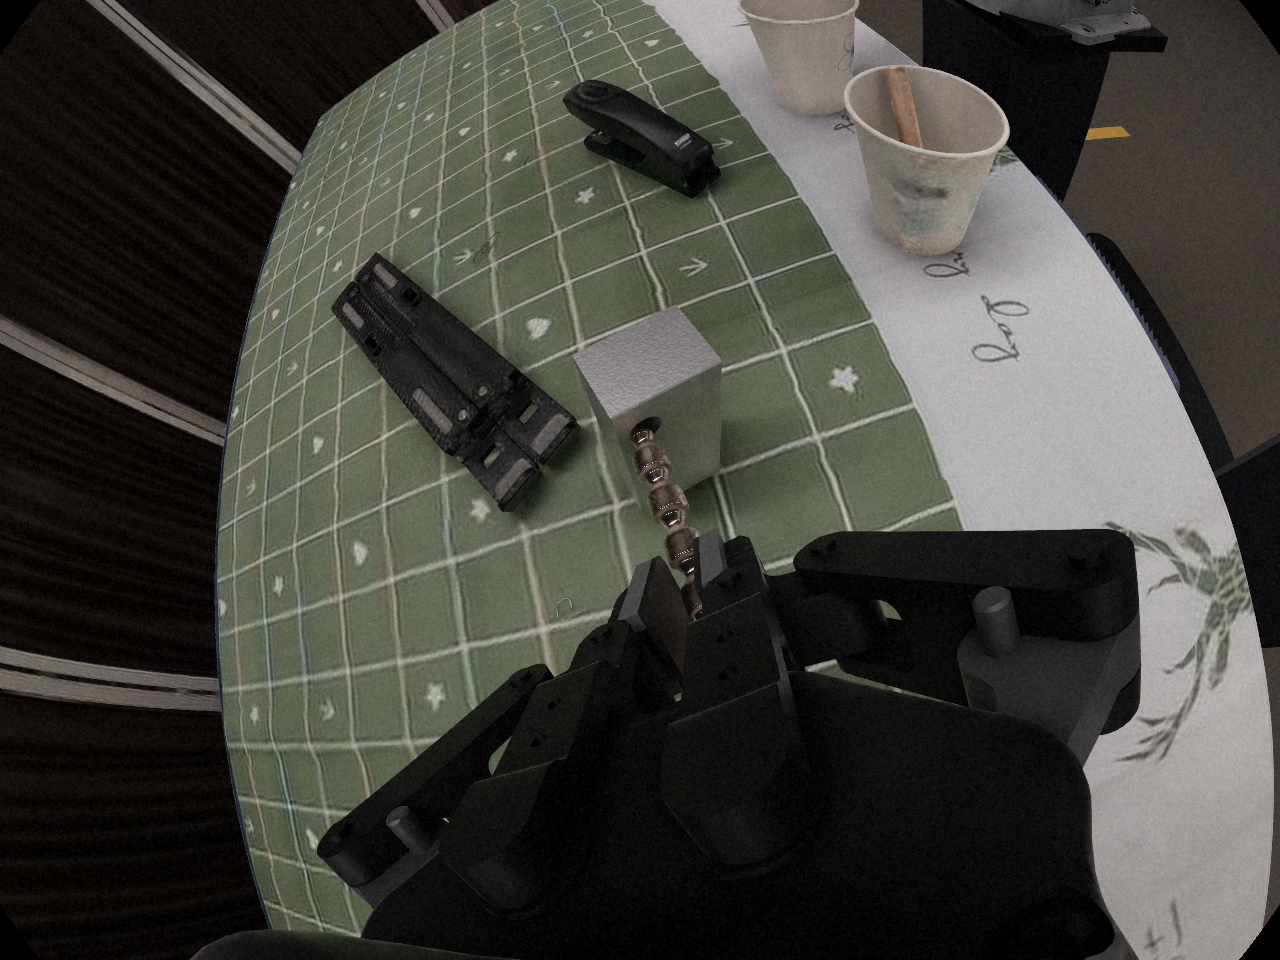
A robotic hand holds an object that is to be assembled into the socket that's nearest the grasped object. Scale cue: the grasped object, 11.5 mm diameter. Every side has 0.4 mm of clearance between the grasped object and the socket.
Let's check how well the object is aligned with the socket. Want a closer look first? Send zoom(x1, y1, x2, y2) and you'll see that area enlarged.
zoom(590, 390, 730, 530)
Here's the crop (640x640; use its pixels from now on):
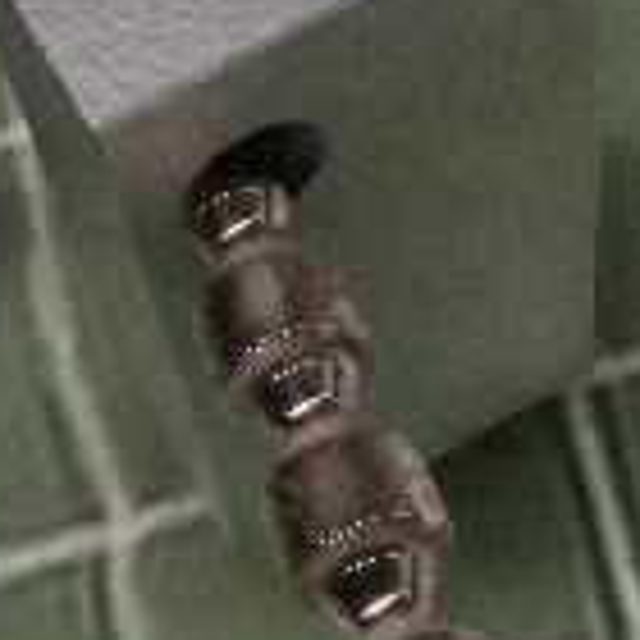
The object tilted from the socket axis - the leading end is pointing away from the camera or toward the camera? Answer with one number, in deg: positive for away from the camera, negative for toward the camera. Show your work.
If it were straight, the object would be seen about 62° from end-on
It's seen about 53° from end-on
Its tail end leans 62 - 53 = 9° toward the camera, so its leading end points away from the camera
Answer: 9
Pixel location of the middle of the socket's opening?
(254, 179)
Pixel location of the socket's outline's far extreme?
(275, 212)
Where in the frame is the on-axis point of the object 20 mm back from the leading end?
(319, 429)
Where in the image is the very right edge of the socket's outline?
(326, 133)
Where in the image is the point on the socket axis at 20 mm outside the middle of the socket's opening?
(391, 393)
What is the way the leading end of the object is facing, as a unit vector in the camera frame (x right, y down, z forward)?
[-0.29, -0.79, 0.54]
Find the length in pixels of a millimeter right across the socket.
13.8
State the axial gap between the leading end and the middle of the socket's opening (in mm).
1.3
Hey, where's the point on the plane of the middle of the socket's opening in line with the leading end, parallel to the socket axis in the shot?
(226, 197)
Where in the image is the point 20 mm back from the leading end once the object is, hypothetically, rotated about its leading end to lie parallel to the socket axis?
(371, 427)
